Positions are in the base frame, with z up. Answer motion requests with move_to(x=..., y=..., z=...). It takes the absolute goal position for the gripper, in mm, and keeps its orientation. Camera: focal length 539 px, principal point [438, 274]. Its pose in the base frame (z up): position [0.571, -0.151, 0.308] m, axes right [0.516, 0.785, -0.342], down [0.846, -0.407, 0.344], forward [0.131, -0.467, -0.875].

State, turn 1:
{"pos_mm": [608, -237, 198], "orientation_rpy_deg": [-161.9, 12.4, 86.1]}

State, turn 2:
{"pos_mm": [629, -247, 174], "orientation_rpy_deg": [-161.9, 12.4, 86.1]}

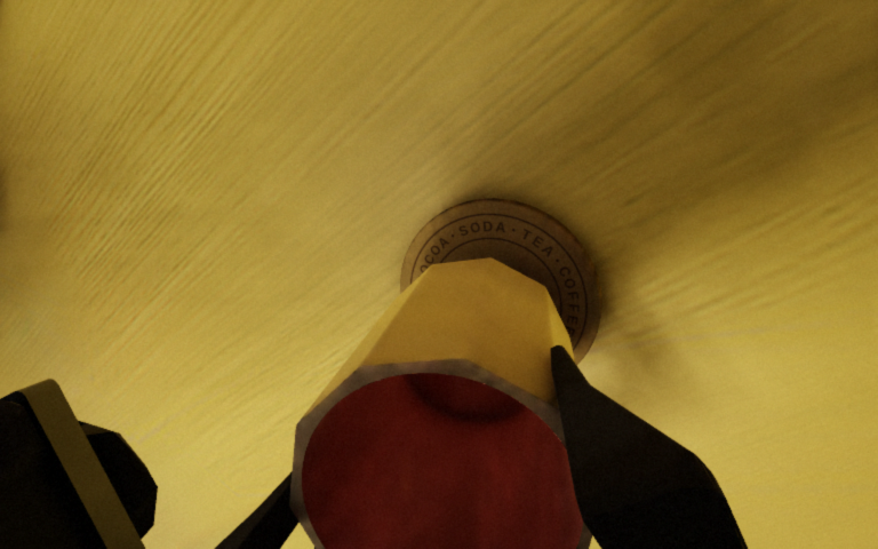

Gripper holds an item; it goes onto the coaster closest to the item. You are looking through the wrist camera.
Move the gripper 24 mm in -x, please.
move_to(x=605, y=-247, z=174)
